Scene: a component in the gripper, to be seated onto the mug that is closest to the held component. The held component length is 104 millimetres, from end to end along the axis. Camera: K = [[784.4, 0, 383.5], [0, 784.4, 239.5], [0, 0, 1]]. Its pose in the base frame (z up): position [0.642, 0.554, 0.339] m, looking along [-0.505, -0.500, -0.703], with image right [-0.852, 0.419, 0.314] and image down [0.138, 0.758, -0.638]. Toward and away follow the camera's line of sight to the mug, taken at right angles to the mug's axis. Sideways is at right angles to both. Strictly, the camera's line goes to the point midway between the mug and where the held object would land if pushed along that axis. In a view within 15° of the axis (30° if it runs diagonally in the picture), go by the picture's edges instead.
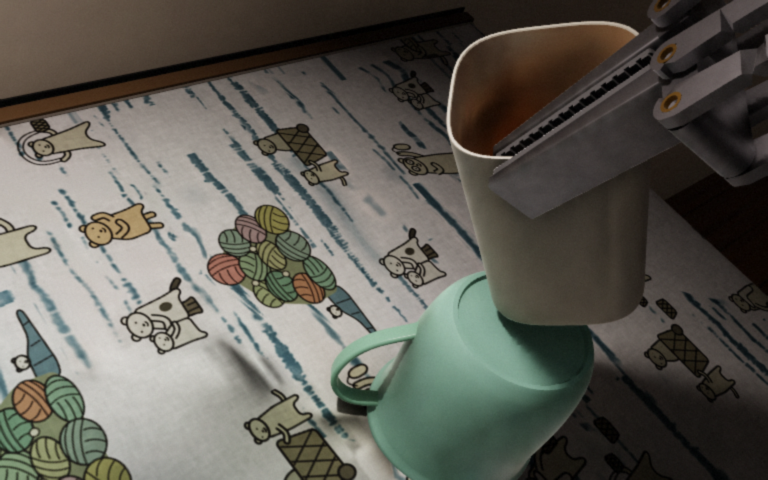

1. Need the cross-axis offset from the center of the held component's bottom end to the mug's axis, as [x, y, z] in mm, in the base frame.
[20.5, 13.3, 0.0]

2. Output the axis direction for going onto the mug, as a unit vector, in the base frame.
[0.00, 0.00, -1.00]

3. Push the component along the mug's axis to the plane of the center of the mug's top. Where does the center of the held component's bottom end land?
(543, 294)

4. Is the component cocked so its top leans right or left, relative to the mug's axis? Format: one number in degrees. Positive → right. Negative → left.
-24

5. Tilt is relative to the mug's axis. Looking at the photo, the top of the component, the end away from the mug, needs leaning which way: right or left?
right

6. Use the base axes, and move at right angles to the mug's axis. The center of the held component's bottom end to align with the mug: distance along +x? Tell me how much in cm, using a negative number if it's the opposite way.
2.05

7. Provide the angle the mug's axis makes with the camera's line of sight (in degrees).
45 degrees

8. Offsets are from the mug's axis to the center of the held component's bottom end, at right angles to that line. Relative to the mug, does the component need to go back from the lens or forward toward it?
Forward toward the lens, 24.4 mm.

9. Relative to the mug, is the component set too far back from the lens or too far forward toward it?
Too far back from the lens, 24.4 mm.

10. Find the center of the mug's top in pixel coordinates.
(524, 326)

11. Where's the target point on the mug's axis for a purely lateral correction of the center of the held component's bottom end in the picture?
(547, 297)

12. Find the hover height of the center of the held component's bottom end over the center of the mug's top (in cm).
2.21 cm

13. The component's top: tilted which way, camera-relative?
Toward the camera.

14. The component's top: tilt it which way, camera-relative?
Away from the camera.

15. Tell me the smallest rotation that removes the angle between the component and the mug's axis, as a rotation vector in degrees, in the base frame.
[-12, -29, 0]

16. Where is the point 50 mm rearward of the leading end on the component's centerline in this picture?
(558, 190)

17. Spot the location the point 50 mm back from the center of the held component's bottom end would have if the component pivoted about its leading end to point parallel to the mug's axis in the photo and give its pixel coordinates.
(625, 189)

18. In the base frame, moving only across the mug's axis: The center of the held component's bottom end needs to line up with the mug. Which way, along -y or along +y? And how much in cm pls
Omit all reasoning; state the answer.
+y, 1.33 cm
